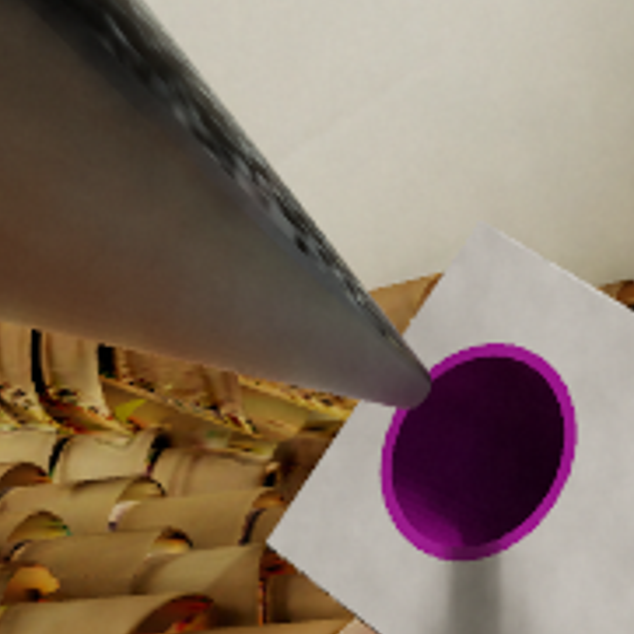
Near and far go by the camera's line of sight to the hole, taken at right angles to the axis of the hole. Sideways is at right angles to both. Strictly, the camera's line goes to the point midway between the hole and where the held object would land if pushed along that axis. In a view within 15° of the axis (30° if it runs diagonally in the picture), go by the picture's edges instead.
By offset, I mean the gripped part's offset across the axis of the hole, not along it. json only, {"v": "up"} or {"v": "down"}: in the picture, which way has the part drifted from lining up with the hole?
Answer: {"v": "up"}
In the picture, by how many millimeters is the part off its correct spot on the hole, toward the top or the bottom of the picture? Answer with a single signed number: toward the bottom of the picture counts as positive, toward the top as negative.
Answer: -2.0 mm
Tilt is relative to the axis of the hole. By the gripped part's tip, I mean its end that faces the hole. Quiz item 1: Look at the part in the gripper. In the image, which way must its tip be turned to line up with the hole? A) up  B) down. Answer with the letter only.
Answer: A
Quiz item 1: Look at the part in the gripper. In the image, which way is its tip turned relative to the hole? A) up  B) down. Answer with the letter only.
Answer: B
